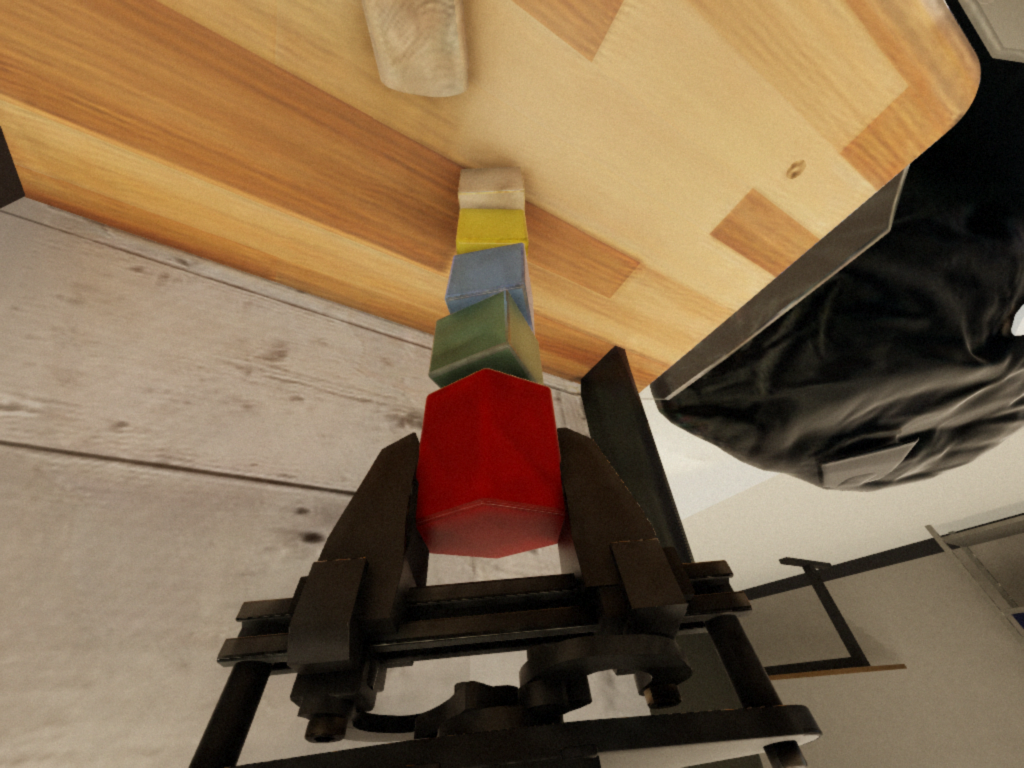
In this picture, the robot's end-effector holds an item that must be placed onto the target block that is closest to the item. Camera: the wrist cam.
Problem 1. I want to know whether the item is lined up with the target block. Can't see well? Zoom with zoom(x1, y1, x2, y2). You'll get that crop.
zoom(340, 290, 620, 570)
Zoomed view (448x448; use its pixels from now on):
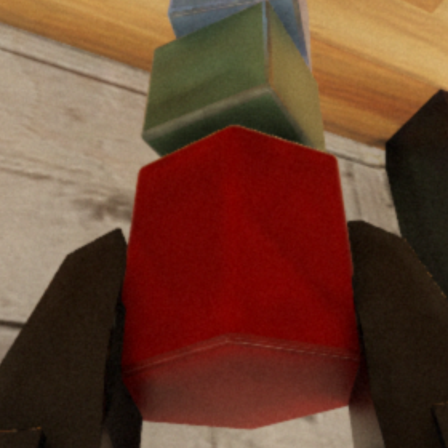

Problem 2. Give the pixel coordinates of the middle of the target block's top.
[238, 156]

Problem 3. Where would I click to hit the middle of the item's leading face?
[242, 193]

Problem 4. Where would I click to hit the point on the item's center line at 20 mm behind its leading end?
[246, 282]

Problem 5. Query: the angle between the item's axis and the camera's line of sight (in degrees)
54

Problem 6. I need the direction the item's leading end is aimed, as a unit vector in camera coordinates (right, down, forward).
[-0.07, -0.76, 0.65]

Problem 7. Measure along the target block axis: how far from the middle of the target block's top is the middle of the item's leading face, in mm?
7.5 mm

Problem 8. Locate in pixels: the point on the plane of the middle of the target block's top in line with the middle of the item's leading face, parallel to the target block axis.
[241, 165]

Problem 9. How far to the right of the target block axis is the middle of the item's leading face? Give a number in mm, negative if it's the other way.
0.4

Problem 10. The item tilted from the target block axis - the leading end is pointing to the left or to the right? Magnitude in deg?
0 degrees

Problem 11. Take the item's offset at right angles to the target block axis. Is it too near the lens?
No

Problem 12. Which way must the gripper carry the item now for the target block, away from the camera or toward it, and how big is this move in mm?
Toward the camera, 2.8 mm.

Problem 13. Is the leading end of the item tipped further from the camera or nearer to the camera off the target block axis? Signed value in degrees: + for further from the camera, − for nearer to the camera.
-1

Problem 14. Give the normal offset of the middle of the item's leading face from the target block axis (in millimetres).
2.8
